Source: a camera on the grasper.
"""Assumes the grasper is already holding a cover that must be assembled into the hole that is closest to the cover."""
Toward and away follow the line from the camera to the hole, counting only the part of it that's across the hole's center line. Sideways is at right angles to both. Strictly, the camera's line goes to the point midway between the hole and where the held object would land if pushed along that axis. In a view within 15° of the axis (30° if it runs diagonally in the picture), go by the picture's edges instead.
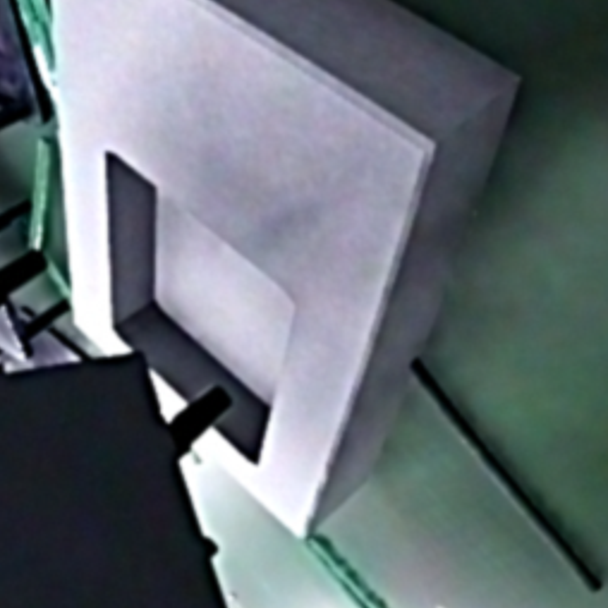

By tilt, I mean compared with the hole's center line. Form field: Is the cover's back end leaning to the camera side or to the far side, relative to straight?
The back end leans 1.8° to the camera side.
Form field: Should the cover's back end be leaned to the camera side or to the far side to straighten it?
The back end should be leaned 1.8° to the far side.
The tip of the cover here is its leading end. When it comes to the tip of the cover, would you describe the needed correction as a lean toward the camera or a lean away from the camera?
Toward
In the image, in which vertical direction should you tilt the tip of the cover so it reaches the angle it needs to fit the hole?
Down
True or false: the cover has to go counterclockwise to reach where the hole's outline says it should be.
False.
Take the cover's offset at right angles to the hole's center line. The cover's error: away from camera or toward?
Toward the camera.
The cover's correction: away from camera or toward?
Away from the camera.
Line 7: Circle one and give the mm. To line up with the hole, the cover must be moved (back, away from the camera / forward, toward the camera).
Back, away from the camera, 19 mm
